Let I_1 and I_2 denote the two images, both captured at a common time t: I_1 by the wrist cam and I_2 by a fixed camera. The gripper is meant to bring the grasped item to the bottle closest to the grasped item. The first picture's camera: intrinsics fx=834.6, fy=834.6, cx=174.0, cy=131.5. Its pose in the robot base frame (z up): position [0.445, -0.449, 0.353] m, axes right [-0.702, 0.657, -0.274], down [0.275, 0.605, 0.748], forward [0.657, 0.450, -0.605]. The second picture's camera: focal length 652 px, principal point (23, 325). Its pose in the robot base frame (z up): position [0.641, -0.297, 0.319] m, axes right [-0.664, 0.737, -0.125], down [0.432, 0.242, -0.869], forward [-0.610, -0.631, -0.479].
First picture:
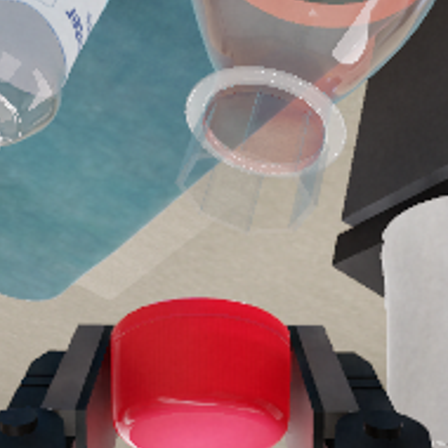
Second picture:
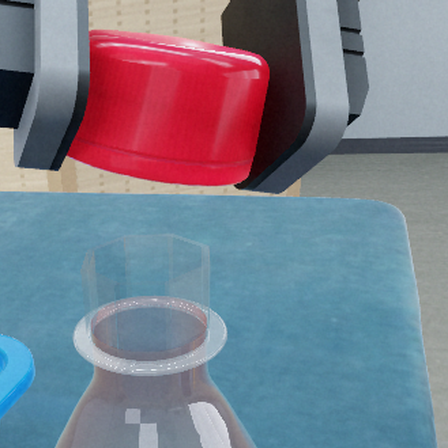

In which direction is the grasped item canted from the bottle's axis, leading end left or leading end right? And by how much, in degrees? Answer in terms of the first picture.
left, 15°

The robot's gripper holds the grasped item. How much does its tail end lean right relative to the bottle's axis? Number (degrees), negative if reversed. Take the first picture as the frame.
15

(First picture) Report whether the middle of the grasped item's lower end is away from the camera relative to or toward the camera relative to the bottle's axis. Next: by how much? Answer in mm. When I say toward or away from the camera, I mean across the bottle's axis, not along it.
away, 13.1 mm

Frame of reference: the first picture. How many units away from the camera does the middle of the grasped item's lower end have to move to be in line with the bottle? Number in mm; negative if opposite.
-13.1

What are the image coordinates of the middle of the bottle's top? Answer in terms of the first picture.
(244, 195)

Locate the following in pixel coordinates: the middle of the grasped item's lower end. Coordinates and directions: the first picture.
(200, 337)

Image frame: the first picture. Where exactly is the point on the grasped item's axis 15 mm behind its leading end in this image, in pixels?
(200, 421)

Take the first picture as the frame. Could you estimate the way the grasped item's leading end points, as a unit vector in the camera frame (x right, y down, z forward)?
[0.02, -0.78, 0.63]

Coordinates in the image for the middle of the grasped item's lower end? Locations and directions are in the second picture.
(149, 158)

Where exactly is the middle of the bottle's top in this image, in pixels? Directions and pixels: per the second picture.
(145, 257)

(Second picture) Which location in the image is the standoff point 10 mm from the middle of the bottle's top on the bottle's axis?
(143, 209)

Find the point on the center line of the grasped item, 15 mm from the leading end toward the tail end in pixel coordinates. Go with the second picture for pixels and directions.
(170, 61)

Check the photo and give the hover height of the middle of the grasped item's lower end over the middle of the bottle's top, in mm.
23.5 mm

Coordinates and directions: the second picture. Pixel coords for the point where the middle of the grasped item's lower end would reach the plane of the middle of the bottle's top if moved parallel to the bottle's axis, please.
(153, 286)

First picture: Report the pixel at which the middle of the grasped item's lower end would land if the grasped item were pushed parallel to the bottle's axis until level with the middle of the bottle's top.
(231, 230)
